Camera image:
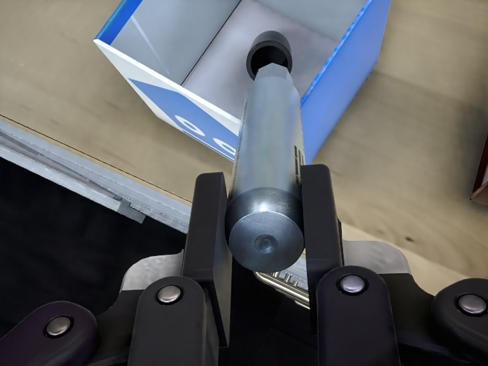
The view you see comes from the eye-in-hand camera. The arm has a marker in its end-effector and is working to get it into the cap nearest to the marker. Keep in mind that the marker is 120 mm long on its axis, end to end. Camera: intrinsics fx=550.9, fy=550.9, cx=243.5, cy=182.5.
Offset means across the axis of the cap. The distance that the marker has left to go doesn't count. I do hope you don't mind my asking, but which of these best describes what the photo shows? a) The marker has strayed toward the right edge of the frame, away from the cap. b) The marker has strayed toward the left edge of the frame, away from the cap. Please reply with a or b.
a

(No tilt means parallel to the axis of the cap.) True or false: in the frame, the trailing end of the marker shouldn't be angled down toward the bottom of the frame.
True

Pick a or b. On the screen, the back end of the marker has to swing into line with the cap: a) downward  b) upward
b

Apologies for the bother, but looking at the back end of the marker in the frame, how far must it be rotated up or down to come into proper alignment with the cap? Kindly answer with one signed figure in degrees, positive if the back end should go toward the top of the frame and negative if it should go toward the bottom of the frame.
+4.0°
